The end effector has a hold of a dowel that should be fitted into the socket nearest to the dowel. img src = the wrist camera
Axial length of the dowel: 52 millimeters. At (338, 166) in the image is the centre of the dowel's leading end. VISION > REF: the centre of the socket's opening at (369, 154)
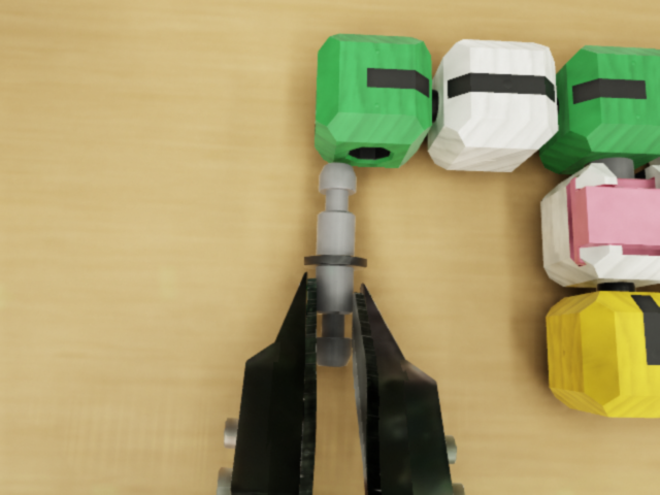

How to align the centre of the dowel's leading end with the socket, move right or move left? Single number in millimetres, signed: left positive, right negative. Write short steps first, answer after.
Leading end at (338, 166), socket at (369, 154)
Gap along the axis ≈ 2.6 mm
Pushed straight in, it lands at (338, 156)
Its miss has a component of 31.3 px left
Scale that way ≈ 3.78 px/mm
Offset = 31.3 / 3.78 = 8.3 mm
Answer: -8.3

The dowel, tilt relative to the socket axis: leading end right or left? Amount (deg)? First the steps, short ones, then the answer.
Leading end at (338, 166)
50 mm back along its center line: (332, 357)
If it were straight, that would be at (333, 357)
The difference has a component of 1.0 px left
At about 3.96 px/mm, that's 1.0 / 3.96 = 0.3 mm
Its back end leans asin(0.3 / 50) = 0° that way
Answer: 0 deg

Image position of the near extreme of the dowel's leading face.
(337, 161)

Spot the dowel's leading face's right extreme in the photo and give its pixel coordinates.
(354, 166)

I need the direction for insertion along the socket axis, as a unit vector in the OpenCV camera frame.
[0.03, -0.99, 0.15]

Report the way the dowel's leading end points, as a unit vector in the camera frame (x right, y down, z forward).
[0.03, -0.99, 0.15]

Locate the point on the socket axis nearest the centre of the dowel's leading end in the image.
(369, 164)

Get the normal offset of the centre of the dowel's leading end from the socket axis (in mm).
8.5
